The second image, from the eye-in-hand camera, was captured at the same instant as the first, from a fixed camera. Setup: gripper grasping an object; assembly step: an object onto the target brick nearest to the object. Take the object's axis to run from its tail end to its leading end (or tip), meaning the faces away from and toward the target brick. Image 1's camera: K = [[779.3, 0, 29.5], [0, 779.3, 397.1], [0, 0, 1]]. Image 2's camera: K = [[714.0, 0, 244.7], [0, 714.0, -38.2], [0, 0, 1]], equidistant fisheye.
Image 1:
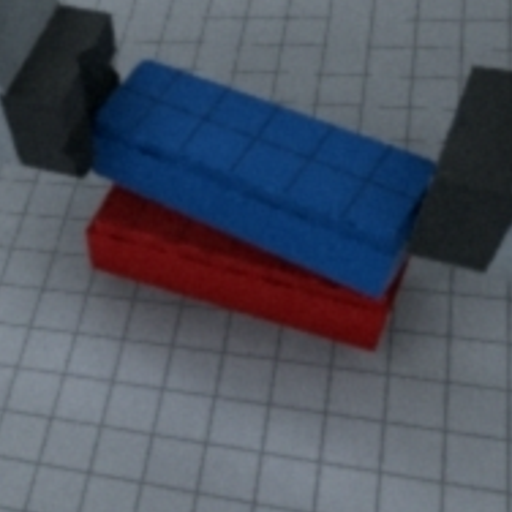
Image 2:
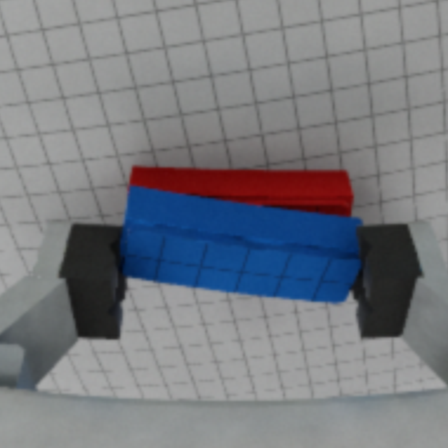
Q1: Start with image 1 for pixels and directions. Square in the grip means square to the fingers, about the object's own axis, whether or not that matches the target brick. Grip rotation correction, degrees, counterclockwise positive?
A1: +12°
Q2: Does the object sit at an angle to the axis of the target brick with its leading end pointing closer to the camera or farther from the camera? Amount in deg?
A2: Farther, 4 degrees
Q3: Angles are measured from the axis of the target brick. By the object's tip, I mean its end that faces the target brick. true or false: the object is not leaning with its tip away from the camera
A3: false
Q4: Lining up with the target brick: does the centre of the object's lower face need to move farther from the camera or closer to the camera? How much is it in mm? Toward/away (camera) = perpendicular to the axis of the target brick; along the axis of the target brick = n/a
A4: Closer, 2.8 mm
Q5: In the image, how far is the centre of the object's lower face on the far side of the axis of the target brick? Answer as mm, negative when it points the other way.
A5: 2.8
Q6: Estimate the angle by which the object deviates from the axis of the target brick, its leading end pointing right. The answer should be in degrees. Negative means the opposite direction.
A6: 1
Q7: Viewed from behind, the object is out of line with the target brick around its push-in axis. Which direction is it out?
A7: Clockwise
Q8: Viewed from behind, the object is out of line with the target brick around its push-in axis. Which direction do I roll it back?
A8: Counterclockwise
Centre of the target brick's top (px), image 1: (244, 224)
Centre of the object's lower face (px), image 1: (251, 192)
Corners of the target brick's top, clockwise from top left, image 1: (125, 159), (414, 227), (386, 302), (89, 220)
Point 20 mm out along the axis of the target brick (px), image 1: (252, 122)
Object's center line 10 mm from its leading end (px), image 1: (255, 146)
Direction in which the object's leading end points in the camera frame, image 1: [0.21, 0.41, 0.89]
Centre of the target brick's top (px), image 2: (239, 230)
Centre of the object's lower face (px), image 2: (240, 231)
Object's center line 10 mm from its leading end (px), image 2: (241, 266)
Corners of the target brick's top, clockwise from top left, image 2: (129, 200), (350, 204), (343, 254), (132, 250)
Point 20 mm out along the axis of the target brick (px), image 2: (242, 295)
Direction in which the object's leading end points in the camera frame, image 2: [-0.03, -0.38, 0.92]
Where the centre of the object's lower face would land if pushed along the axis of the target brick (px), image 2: (239, 219)
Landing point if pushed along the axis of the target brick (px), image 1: (250, 210)
